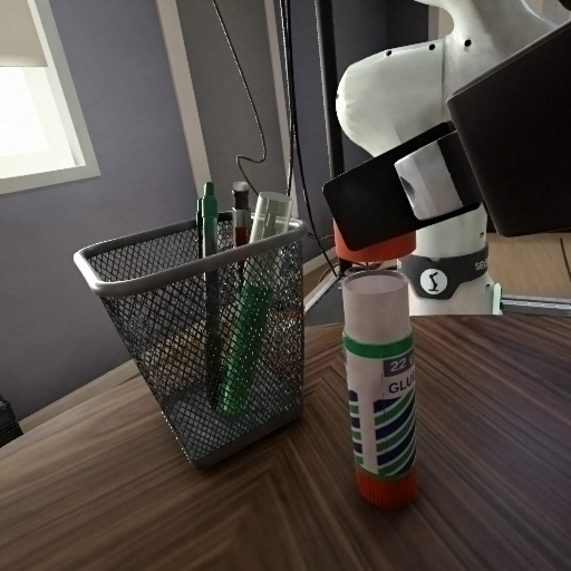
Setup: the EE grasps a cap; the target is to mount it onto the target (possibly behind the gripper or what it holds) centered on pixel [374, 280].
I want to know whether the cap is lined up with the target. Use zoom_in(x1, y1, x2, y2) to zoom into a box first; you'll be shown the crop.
zoom_in(310, 210, 430, 330)
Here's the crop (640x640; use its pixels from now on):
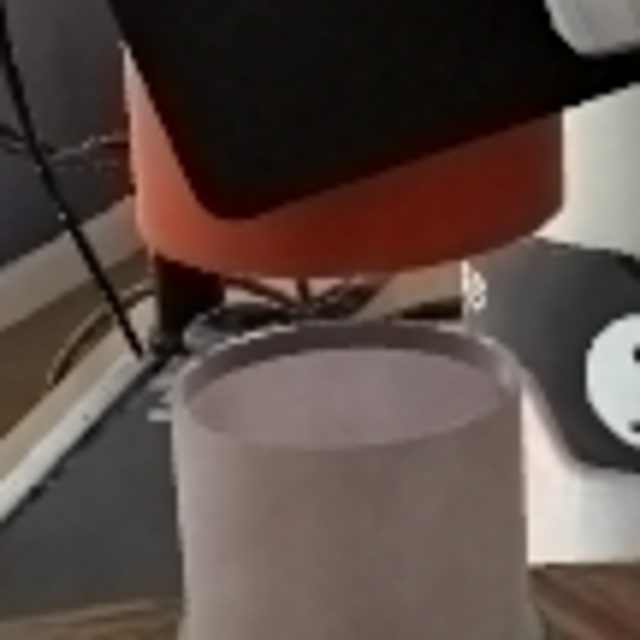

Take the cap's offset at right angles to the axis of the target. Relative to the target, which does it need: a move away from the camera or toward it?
away

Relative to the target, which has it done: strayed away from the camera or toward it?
toward
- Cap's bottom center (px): x=347, y=212
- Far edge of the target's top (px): x=338, y=318
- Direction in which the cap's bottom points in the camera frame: [0.14, 0.92, 0.36]
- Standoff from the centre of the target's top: 12.9 mm
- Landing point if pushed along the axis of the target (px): x=358, y=400
